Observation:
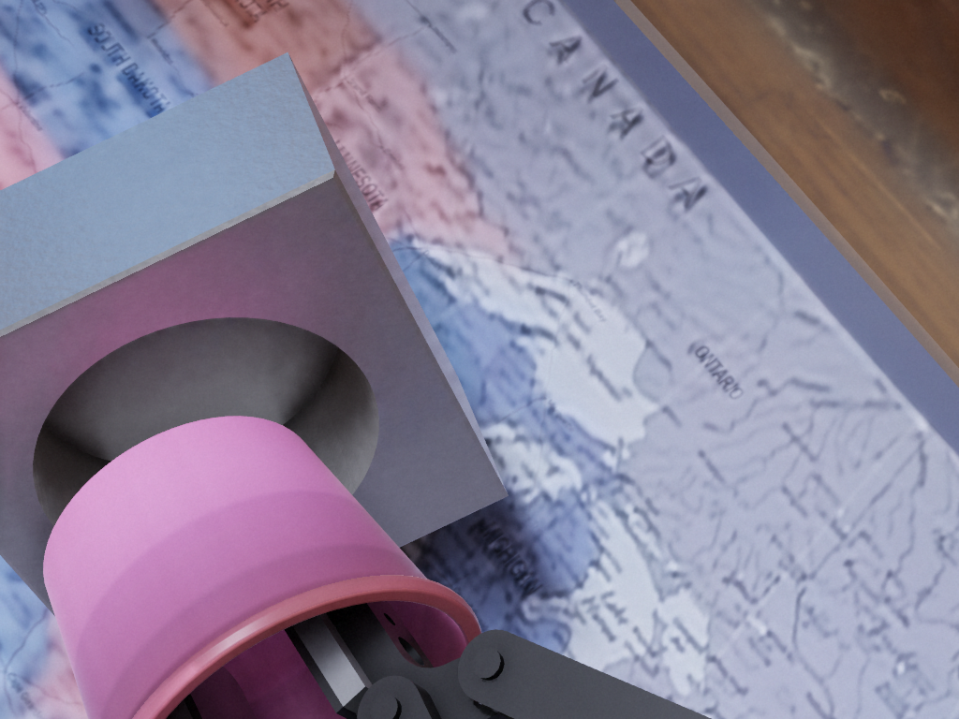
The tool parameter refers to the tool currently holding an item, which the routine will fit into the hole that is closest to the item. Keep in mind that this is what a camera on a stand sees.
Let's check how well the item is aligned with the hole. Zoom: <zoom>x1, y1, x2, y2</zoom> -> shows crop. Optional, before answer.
<zoom>0, 129, 590, 719</zoom>
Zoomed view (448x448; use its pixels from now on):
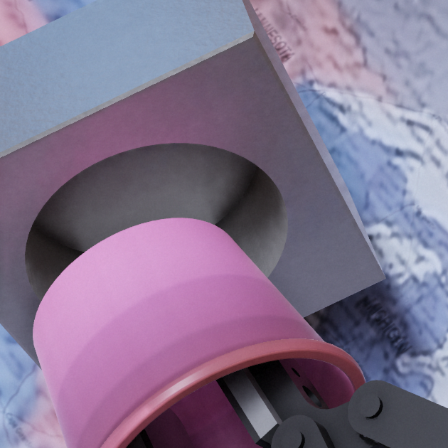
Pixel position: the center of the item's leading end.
(139, 301)
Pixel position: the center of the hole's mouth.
(159, 246)
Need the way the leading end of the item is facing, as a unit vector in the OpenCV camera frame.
[-0.49, -0.63, 0.60]
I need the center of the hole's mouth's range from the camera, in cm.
35.4 cm
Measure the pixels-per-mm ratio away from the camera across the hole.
2.9
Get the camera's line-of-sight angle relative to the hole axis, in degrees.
44°
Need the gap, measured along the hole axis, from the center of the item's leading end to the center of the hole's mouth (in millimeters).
7.2 mm
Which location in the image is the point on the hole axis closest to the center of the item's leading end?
(165, 265)
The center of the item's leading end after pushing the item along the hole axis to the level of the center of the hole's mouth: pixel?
(134, 281)
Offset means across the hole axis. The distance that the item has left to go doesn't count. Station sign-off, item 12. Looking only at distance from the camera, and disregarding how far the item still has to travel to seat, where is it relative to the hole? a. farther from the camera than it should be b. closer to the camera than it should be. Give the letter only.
a
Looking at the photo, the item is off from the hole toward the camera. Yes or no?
No
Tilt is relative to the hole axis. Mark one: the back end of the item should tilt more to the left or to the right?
left
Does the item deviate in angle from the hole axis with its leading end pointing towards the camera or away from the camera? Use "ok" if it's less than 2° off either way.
towards
